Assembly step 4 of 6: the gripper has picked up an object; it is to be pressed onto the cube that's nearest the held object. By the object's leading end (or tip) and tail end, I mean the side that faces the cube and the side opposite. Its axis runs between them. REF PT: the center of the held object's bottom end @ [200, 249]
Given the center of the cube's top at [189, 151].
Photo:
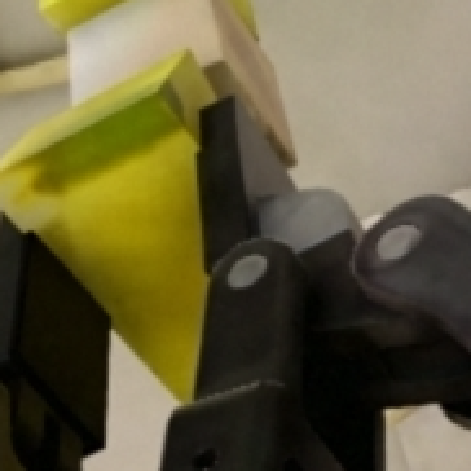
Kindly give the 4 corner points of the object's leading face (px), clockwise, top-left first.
[32, 128], [189, 47], [364, 367], [210, 433]
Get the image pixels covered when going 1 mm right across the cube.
5.9
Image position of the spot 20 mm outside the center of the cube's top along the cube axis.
[202, 235]
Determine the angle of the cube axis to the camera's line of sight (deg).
42°
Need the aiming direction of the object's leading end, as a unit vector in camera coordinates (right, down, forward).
[0.12, -0.30, 0.95]
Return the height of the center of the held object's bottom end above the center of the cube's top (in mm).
17 mm
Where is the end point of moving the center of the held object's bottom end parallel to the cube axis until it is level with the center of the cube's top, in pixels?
[189, 180]
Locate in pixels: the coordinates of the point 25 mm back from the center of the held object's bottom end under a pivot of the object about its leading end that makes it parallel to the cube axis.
[219, 370]
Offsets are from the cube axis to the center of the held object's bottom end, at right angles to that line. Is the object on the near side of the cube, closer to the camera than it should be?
No
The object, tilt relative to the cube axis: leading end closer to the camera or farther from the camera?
Farther
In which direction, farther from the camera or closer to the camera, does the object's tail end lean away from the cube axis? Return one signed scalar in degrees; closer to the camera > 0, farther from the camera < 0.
27
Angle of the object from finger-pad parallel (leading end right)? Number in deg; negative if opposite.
0
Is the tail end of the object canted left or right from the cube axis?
Left
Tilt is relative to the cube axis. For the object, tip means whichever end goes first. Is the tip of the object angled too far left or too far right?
Too far right
